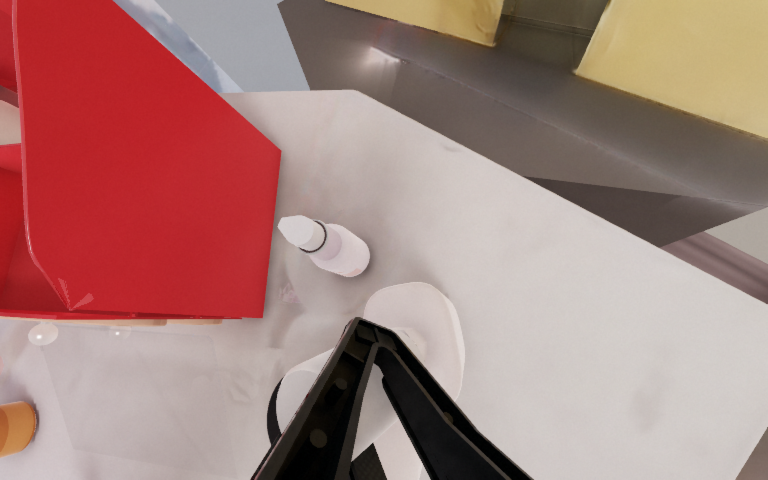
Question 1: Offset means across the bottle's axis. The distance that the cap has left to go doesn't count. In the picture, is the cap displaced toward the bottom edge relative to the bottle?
Yes

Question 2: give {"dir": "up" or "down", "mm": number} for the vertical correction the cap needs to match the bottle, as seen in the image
{"dir": "up", "mm": 1}

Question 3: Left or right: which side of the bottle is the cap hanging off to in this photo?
right

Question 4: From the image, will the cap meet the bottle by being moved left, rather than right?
Yes

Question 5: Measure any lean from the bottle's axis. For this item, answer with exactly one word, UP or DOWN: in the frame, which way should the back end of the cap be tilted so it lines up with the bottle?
UP

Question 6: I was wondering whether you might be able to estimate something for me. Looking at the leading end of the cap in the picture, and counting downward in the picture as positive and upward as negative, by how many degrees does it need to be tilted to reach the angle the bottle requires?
+12.1°

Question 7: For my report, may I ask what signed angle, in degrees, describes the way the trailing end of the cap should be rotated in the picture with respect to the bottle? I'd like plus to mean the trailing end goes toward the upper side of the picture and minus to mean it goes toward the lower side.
+12.1°

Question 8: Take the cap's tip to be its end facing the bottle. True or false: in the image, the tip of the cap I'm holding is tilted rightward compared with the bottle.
True
